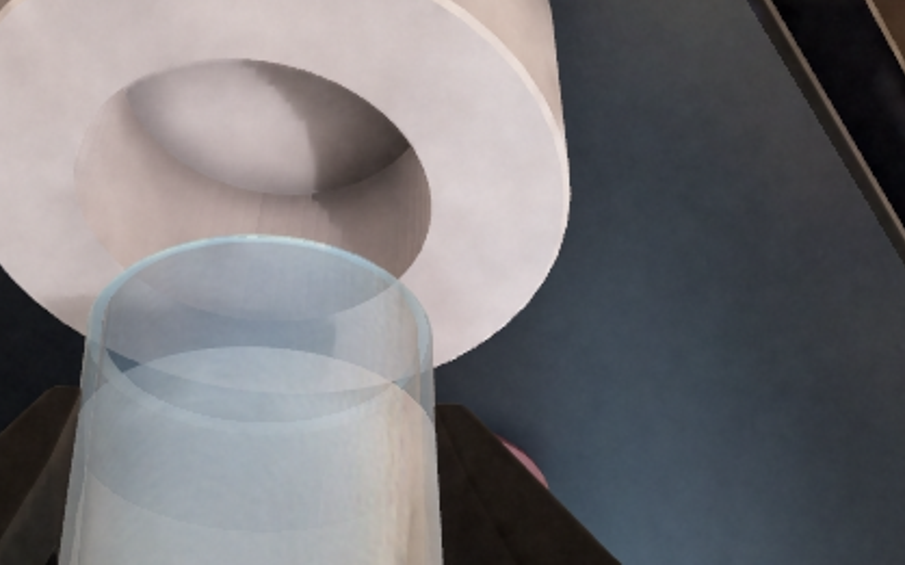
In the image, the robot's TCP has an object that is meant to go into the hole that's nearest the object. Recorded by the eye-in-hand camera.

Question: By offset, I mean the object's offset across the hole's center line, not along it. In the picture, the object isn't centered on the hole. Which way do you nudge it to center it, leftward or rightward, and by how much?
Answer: Leftward, 4 mm
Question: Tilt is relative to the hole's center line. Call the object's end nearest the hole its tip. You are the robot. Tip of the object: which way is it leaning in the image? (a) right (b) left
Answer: b
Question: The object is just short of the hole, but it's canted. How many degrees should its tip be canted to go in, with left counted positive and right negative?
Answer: -6°
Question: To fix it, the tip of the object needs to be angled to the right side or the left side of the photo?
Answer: It needs to be angled to the right side.
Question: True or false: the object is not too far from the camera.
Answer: False
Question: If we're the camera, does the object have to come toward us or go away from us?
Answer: toward us
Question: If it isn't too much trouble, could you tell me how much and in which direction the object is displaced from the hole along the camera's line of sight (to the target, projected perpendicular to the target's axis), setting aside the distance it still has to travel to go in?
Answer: 7 mm away from the camera
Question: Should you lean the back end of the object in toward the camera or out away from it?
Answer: toward
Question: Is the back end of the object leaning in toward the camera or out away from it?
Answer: away
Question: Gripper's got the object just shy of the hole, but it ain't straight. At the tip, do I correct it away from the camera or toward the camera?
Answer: Away
